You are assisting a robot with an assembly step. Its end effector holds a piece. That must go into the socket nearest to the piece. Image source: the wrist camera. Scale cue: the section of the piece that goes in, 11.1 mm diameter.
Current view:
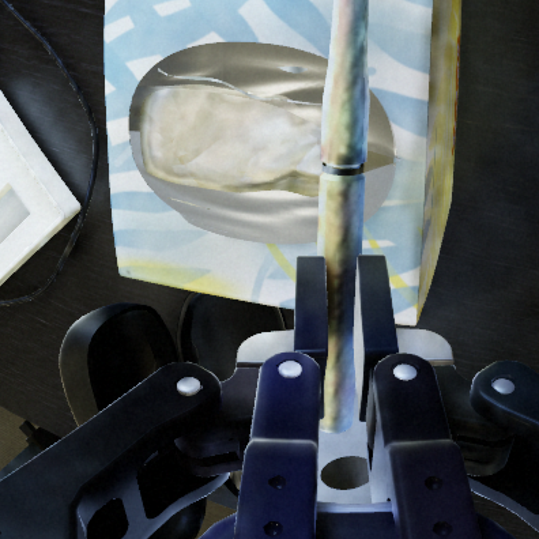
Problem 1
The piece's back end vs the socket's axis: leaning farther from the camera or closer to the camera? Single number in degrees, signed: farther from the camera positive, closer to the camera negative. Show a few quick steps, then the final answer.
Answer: If it were straight, the piece would be seen about 55° from end-on
It's seen about 54° from end-on
Its back end leans 55 - 54 = 1° closer to the camera, so its leading end points farther from the camera
So: -1
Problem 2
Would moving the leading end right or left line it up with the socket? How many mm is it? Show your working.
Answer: Leading end at (333, 424), socket at (347, 472)
Gap along the axis ≈ 18.6 mm
Pushed straight in, it lands at (342, 473)
Its miss has a component of 5.7 px left
Scale that way ≈ 3.47 px/mm
Offset = 5.7 / 3.47 = 1.6 mm
So: right, 1.6 mm
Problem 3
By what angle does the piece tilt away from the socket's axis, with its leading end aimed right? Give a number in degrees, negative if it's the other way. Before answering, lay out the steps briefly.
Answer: Leading end at (333, 424)
50 mm back along its center line: (339, 261)
If it were straight, that would be at (305, 262)
The difference has a component of 33.8 px right
At about 4.01 px/mm, that's 33.8 / 4.01 = 8.4 mm
Its back end leans asin(8.4 / 50) = 10° that way, so its leading end points left
So: -10
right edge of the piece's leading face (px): (353, 423)
